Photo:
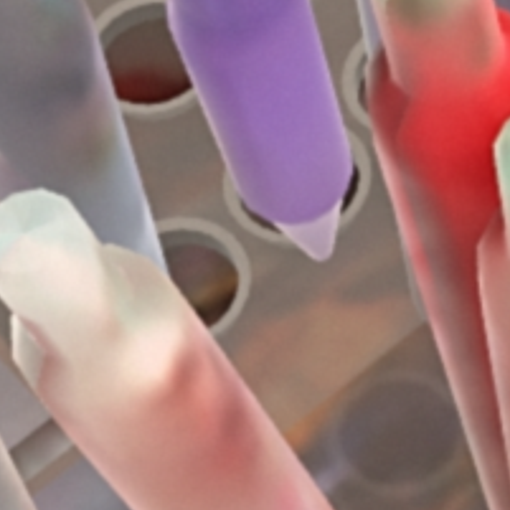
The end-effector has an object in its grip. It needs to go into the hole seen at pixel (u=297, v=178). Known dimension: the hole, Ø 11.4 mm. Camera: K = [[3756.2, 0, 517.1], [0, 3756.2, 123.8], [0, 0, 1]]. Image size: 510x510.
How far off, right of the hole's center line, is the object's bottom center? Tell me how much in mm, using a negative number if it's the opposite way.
0.3
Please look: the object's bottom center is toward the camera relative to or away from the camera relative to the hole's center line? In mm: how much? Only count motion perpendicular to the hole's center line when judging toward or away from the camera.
9.7 mm toward
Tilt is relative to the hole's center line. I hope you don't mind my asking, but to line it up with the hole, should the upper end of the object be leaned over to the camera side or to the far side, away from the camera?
Far side
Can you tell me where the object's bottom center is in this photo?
(322, 256)
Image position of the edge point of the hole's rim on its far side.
(282, 127)
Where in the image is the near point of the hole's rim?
(311, 230)
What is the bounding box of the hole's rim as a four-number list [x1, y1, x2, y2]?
[235, 125, 359, 232]
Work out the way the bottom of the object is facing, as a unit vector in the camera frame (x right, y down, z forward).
[0.11, 0.49, 0.86]
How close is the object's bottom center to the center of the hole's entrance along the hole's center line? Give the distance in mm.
1.4 mm
